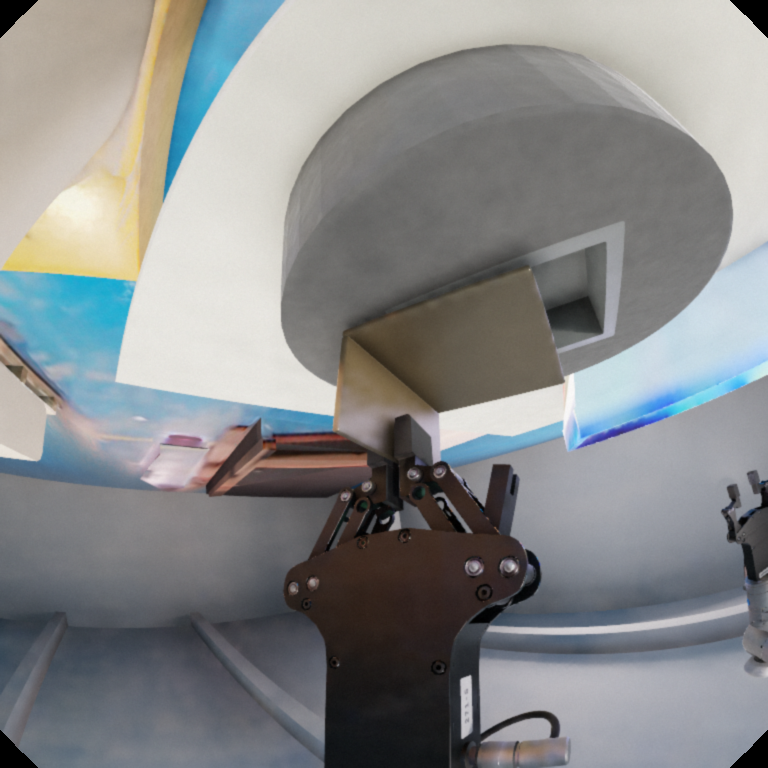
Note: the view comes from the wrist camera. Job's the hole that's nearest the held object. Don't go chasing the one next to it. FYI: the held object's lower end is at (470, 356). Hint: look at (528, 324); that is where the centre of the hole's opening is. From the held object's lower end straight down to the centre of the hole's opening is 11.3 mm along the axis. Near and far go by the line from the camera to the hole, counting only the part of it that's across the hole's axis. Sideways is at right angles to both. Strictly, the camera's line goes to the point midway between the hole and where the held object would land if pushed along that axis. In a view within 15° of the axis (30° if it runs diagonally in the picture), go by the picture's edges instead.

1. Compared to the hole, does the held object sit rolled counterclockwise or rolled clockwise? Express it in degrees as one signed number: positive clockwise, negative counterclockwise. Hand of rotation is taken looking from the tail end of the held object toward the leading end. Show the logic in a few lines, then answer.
Across its leading end, its midline runs from (396, 377) to (552, 333)
Matched to the hole, that would run from (396, 377) to (552, 333)
So it's rolled about 0°
Final answer: 0
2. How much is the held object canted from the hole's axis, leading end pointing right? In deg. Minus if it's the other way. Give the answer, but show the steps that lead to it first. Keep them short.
Leading end at (470, 356)
30 mm back along its center line: (477, 424)
If it were straight, that would be at (485, 427)
The difference has a component of 6.2 px left
At about 2.61 px/mm, that's 6.2 / 2.61 = 2.4 mm
Its tail end leans asin(2.4 / 30) = 5° that way, so its leading end points right
Final answer: +5
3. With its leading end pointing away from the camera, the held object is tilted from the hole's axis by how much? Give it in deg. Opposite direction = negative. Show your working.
If it were straight, the held object would be seen about 68° from end-on
It's seen about 57° from end-on
Its tail end leans 68 - 57 = 11° closer to the camera, so its leading end points farther from the camera
Final answer: +11
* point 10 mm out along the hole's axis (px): (535, 344)
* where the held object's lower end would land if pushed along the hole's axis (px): (464, 332)
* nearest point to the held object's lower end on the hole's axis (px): (536, 347)
